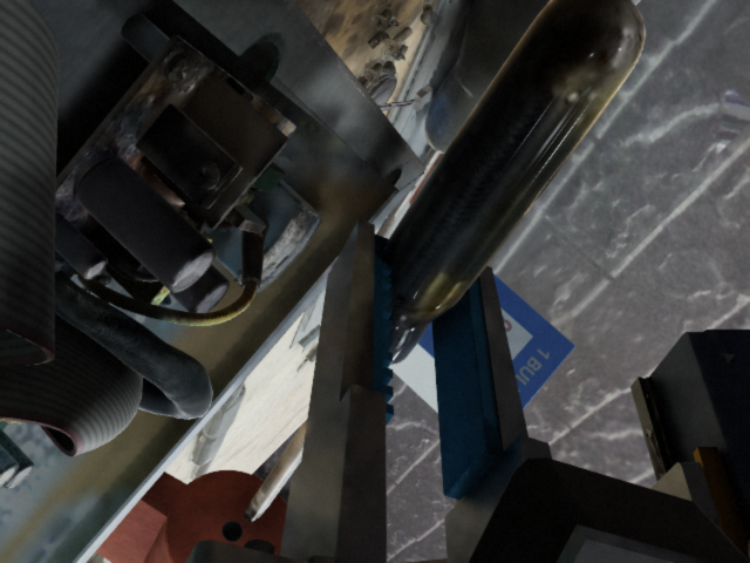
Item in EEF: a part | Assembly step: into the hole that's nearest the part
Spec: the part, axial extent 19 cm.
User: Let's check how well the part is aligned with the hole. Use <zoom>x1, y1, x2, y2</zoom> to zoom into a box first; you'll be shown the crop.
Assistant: <zoom>180, 443, 300, 563</zoom>
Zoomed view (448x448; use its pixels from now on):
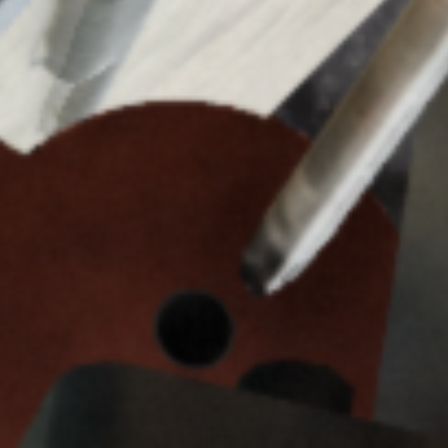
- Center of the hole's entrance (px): (194, 329)
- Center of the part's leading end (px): (253, 288)
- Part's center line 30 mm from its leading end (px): (370, 123)
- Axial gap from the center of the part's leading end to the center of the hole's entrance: 3.0 mm
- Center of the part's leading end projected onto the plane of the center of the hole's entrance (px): (243, 301)

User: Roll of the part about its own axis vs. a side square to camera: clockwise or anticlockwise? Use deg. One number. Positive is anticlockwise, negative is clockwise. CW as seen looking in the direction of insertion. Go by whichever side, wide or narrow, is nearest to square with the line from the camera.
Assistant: -22

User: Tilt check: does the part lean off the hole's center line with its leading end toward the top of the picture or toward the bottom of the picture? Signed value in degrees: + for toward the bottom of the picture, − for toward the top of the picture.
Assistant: 4

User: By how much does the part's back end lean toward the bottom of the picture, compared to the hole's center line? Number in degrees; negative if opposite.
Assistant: -4

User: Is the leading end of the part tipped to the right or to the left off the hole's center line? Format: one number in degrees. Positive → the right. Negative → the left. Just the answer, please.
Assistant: -2

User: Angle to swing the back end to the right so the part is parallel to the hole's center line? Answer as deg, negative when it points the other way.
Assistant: -2

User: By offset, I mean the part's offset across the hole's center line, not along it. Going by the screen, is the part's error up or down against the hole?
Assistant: The error is up on the screen.

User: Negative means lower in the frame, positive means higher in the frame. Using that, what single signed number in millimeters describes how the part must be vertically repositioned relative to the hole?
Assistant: -2.9 mm

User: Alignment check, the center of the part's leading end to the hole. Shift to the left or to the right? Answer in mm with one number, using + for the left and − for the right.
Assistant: 3.9

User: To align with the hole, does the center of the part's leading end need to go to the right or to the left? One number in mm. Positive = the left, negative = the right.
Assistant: 3.9
